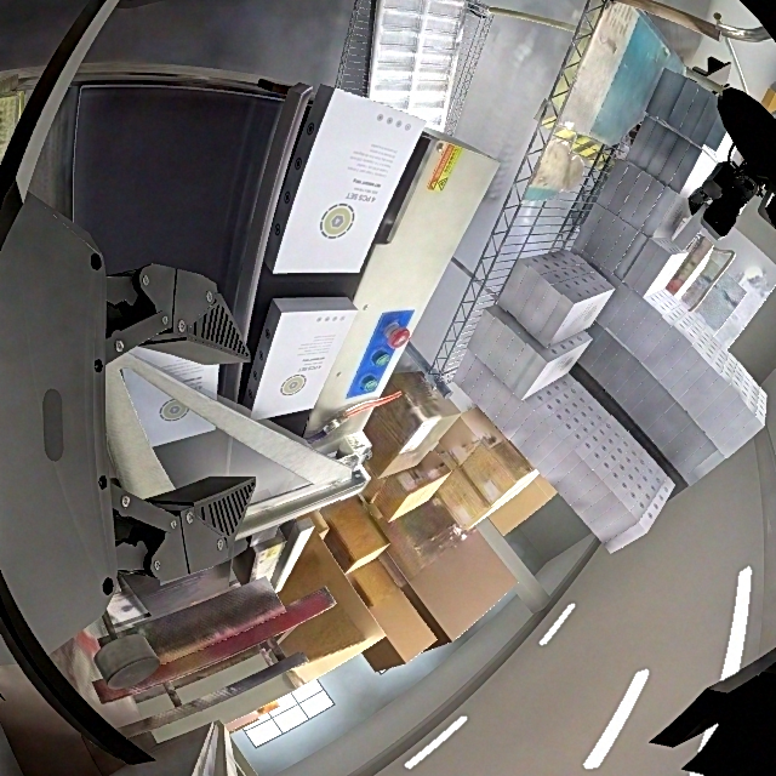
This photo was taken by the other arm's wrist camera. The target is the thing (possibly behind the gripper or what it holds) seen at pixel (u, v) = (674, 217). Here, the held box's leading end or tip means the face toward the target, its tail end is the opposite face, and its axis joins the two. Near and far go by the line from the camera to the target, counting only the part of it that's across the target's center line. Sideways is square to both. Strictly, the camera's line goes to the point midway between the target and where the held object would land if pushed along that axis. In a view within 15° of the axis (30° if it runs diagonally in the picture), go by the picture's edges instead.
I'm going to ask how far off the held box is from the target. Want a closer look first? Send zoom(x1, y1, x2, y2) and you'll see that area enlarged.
zoom(610, 140, 740, 270)
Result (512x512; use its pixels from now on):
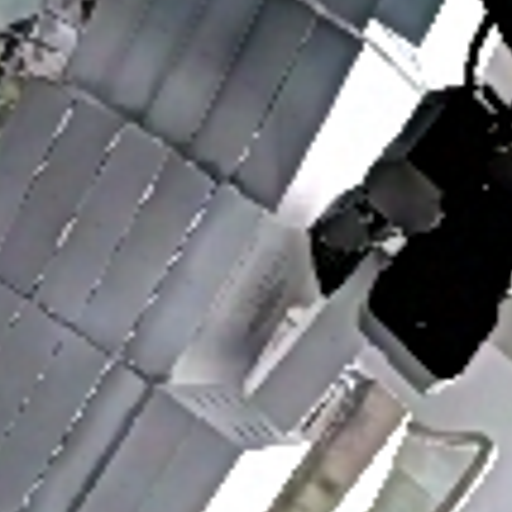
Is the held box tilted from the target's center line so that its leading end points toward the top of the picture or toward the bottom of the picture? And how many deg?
7 deg up
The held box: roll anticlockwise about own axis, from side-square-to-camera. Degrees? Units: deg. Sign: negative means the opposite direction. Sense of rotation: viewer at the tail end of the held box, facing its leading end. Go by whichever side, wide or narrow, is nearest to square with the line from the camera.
-2
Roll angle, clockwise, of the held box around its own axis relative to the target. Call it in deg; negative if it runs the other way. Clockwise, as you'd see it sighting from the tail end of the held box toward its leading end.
7
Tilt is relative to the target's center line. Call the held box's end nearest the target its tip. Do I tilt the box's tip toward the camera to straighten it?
No.
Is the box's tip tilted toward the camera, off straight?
Yes.
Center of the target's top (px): [254, 307]
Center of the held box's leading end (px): [306, 319]
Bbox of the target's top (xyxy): [161, 211, 331, 386]
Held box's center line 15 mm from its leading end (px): [325, 338]
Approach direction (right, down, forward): [-0.56, -0.71, 0.44]
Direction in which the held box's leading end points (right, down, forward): [-0.66, -0.71, 0.23]
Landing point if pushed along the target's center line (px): [267, 290]
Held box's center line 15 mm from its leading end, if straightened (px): [327, 335]
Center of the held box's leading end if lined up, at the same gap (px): [293, 336]
